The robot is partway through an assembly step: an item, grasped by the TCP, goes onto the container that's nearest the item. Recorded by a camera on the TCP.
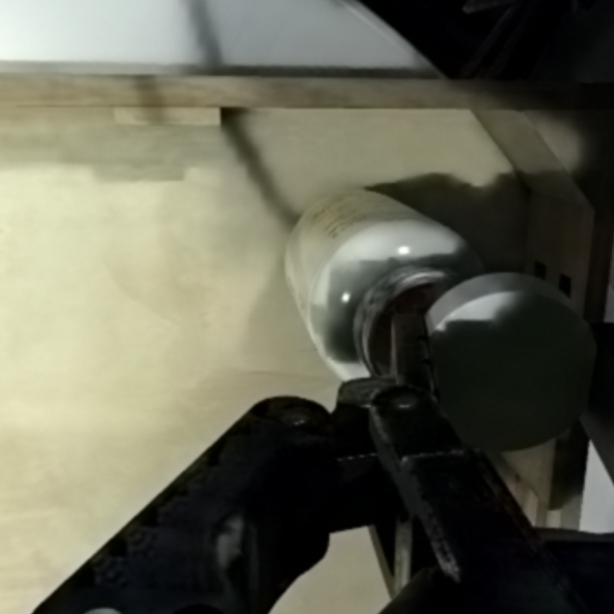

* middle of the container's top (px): (429, 339)
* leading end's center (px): (499, 353)
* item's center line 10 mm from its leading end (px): (507, 373)
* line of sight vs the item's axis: 28.0°
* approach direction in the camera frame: [-0.20, -0.28, 0.94]
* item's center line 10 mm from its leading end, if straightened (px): (517, 369)
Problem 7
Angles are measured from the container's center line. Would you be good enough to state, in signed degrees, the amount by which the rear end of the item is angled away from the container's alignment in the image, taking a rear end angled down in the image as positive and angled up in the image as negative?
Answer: +5.3°
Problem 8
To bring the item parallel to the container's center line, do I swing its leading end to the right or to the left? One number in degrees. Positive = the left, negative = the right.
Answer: 13.3
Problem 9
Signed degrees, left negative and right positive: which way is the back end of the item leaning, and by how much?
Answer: -13.3°
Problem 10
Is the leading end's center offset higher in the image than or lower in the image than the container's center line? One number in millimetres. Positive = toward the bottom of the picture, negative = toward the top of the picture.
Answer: -5.6
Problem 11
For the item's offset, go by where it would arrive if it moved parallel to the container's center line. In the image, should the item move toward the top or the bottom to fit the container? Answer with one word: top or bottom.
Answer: bottom
